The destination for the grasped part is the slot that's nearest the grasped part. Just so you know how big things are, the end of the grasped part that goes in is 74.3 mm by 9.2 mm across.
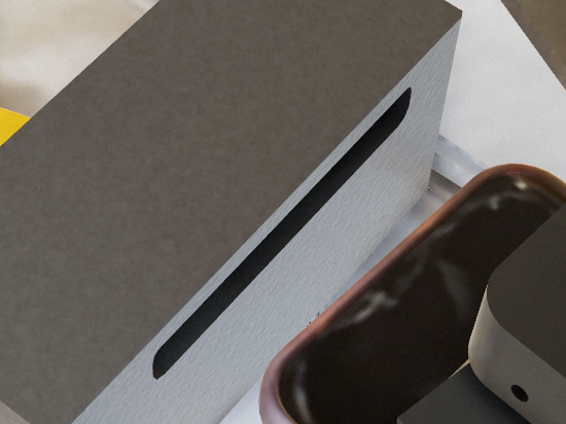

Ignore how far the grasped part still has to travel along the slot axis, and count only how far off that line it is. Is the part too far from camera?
No
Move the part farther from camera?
Yes
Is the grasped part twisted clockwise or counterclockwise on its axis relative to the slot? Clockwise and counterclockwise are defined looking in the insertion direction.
Clockwise
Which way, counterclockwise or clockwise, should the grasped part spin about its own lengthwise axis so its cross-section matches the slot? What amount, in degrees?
3.0° counterclockwise
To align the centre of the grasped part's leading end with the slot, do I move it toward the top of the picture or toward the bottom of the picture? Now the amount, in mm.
2.9 mm down
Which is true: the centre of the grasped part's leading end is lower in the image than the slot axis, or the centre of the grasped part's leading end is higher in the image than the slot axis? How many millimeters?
2.9 mm higher
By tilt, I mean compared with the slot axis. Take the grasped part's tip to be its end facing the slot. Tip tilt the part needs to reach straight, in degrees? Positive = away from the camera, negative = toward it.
-1.9°
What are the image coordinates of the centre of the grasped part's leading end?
[376, 269]
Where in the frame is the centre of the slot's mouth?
[288, 228]
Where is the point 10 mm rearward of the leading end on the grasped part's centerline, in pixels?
[419, 303]
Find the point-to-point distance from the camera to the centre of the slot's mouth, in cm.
33.6 cm
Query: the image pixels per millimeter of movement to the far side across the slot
1.6
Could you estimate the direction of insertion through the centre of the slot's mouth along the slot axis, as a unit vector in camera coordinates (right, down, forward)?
[-0.78, -0.53, 0.32]
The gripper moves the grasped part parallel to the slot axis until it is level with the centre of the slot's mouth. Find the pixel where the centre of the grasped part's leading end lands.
[285, 207]
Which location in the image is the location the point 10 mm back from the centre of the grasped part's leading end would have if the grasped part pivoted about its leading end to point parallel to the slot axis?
[422, 300]
